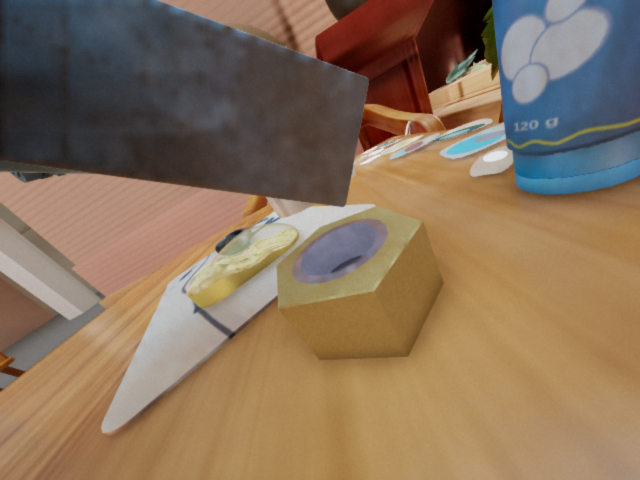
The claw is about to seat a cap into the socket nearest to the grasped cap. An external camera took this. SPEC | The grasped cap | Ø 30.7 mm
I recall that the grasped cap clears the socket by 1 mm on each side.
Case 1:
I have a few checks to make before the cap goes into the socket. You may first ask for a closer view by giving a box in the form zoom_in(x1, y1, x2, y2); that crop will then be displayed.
zoom_in(230, 120, 440, 330)
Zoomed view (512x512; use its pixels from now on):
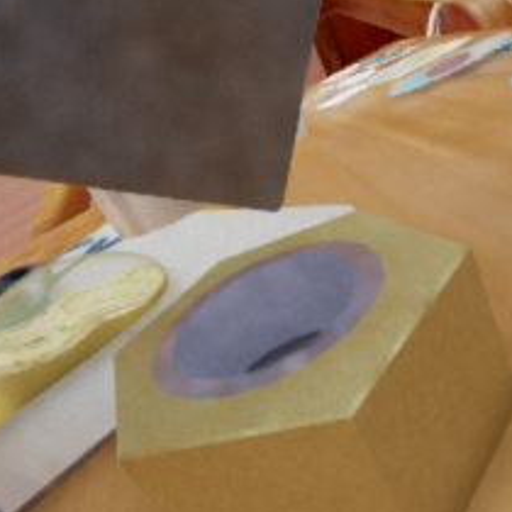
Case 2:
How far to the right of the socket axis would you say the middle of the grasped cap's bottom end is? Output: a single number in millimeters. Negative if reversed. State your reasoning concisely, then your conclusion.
Bottom at (209, 179), socket at (260, 309)
Gap along the axis ≈ 22.5 mm
Pushed straight in, it lands at (274, 301)
Its miss has a component of 16.5 px to the right
Scale that way ≈ 6.13 px/mm
Offset = 16.5 / 6.13 = 2.7 mm
Answer: +2.7
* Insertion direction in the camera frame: [0.47, 0.80, 0.37]
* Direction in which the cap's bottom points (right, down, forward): [0.49, 0.80, 0.35]
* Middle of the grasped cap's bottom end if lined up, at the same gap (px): (193, 188)
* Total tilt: 2°
